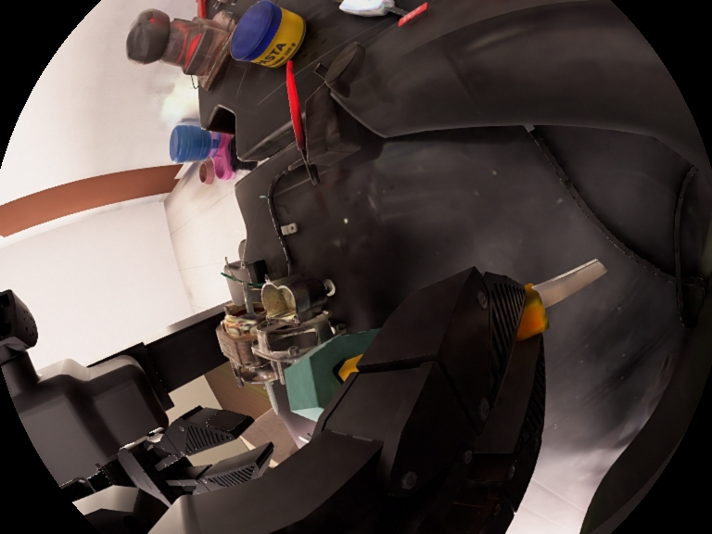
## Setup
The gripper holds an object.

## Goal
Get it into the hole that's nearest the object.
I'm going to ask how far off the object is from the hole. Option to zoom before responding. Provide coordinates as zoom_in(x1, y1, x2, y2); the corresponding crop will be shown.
zoom_in(300, 340, 400, 440)
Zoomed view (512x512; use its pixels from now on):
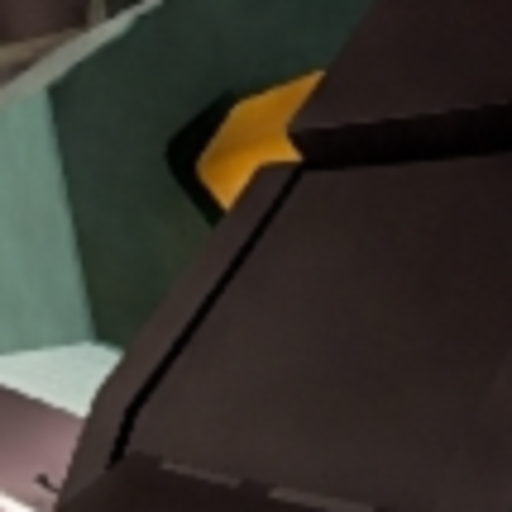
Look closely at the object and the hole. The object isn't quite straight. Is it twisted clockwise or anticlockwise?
anticlockwise
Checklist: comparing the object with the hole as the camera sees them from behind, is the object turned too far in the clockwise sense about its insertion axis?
No
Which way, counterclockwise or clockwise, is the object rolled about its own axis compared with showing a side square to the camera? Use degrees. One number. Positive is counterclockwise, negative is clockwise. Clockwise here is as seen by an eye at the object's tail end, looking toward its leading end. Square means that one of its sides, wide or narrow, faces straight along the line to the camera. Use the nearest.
33
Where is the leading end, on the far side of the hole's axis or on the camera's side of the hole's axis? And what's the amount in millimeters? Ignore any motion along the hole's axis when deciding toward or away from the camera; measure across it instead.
1 mm to the camera's side
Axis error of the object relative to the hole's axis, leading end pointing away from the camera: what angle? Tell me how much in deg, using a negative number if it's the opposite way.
-13
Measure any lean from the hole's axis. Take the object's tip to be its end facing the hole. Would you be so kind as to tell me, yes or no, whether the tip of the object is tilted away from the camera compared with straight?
No
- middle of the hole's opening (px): (248, 193)
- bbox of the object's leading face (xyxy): [185, 105, 319, 293]
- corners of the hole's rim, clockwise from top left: (154, 151), (229, 86), (335, 228), (269, 301)
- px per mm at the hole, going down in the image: 8.1
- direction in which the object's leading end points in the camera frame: [-0.77, 0.45, 0.45]
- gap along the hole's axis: 2 mm
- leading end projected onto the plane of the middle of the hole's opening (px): (243, 203)
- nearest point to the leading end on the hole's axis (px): (260, 189)
